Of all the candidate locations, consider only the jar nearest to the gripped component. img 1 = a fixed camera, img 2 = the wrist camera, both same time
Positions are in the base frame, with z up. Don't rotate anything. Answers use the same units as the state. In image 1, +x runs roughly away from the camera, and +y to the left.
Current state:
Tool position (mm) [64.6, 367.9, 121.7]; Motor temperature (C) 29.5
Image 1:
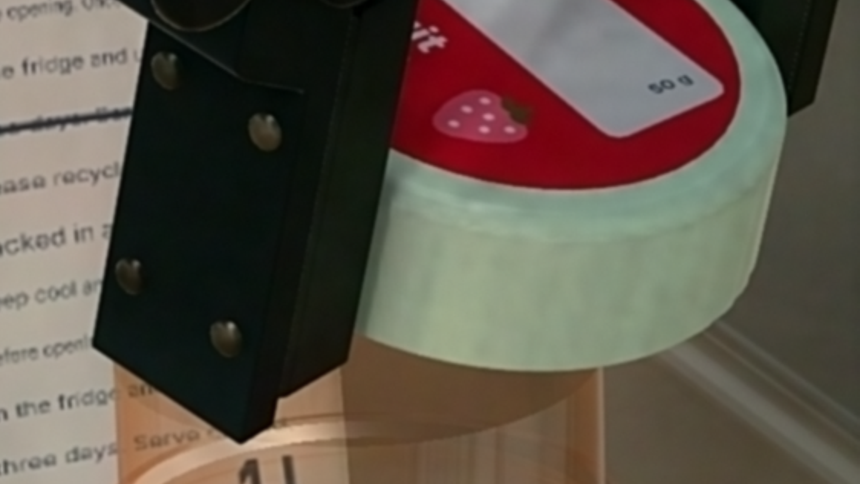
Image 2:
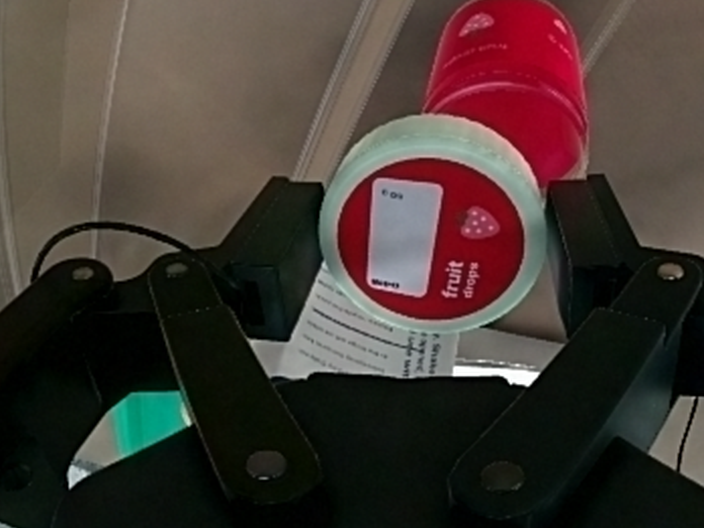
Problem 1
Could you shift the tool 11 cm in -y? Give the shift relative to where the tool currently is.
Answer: [0.0, -110.0, 0.0]

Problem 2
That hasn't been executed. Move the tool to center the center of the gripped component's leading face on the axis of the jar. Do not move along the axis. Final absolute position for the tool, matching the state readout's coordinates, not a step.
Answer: [54.0, 380.6, 121.7]
